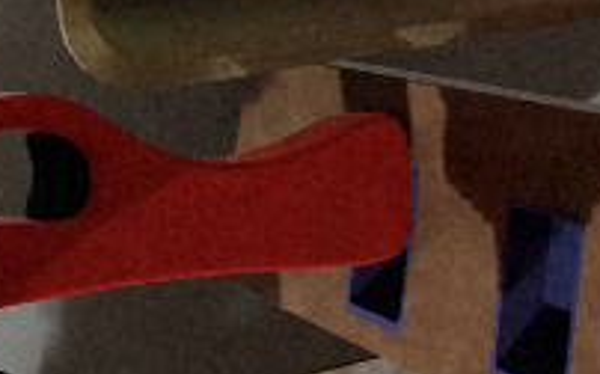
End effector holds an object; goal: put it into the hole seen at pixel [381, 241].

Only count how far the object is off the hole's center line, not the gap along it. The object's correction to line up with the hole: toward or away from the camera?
Away
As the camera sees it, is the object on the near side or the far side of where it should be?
the near side
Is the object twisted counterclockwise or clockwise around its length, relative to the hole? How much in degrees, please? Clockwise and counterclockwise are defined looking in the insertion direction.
Counterclockwise, 10°
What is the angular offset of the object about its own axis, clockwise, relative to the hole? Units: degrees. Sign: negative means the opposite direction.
-10
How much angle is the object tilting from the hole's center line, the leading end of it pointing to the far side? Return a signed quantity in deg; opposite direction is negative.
0
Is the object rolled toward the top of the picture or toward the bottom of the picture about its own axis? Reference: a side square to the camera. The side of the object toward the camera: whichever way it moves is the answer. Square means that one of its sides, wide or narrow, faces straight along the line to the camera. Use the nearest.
Down
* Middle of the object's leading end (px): (390, 182)
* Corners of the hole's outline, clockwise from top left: (365, 164), (416, 178), (398, 324), (348, 302)
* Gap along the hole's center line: 0.2 mm
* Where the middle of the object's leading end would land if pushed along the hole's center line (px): (390, 182)
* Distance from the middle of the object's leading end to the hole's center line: 15.4 mm
